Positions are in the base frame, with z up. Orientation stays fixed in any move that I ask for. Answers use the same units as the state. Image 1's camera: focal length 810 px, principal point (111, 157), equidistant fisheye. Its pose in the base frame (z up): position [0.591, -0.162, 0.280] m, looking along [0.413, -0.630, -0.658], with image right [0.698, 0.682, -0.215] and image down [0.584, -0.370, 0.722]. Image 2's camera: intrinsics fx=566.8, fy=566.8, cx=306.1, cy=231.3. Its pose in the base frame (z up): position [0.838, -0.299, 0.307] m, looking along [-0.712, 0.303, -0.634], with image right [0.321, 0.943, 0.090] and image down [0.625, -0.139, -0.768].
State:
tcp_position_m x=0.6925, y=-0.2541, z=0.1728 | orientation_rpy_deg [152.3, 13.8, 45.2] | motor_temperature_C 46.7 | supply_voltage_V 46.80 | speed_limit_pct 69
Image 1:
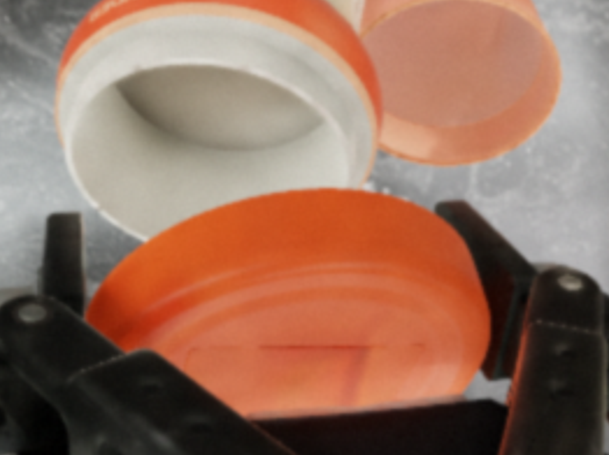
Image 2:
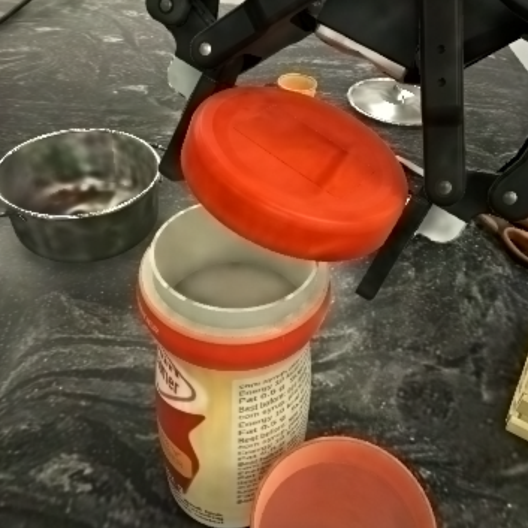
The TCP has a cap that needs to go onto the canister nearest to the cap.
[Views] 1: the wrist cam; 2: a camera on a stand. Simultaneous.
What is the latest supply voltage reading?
46.80 V
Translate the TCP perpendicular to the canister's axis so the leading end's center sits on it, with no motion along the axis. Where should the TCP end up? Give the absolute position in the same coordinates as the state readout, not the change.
x=0.6803, y=-0.2696, z=0.1728
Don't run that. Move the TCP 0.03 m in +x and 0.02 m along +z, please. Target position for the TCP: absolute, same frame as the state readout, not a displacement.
x=0.7225, y=-0.2541, z=0.1928
